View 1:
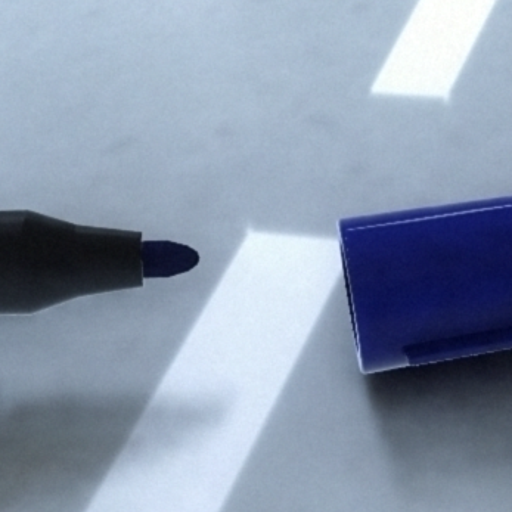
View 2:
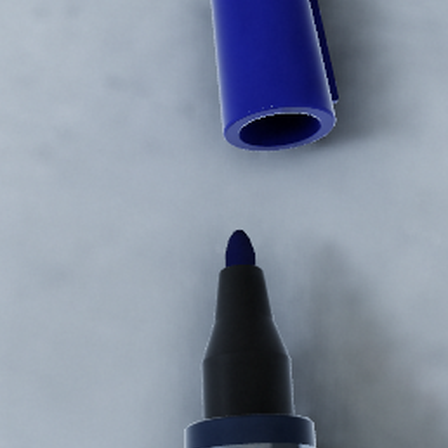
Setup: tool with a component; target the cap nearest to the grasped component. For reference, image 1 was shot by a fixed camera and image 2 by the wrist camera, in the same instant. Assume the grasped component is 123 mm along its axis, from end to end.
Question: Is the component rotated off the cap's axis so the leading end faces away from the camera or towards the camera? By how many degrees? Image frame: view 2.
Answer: 7° away
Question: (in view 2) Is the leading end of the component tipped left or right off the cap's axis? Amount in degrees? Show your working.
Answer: Leading end at [238, 230]
30 mm back along its center line: [249, 423]
If it were straight, that would be at [262, 425]
The difference has a component of 12.2 px left
At about 6.93 px/mm, that's 12.2 / 6.93 = 1.8 mm
Its tail end leans asin(1.8 / 30) = 3° that way, so its leading end points right
Final answer: 3° right
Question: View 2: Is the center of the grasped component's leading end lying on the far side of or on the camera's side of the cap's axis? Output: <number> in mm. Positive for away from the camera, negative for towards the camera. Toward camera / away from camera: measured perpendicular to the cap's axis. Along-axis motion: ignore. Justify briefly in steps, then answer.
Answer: View 2: leading end at [238, 230], cap at [279, 130]
View 1: leading end at [200, 258], cap at [349, 296]
Let g be the gap along the axis, d the offset away from view 2's camera, and s the offset to the right in view 2
s ≈ -8.6 mm
In view 2 it looks 14.2 mm out along the axis: 0.92 g + 0.39 d + 0.01 s = 14.2
In view 1 it looks -7.6 mm across the axis (down is positive): 0.83 d + 0.56 s = -7.6
Solving: g = 17.0 mm, d = -3.4 mm
Final answer: -3.4
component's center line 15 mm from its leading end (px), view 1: [78, 261]
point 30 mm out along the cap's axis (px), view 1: [100, 337]
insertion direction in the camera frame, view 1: [0.98, -0.16, -0.09]
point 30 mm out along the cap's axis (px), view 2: [305, 309]
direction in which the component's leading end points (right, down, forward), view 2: [-0.04, -0.93, 0.37]
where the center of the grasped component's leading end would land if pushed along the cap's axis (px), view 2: [225, 129]
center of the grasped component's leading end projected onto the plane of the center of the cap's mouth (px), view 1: [337, 235]
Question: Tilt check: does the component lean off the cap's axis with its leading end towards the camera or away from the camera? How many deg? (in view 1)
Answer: 1° away
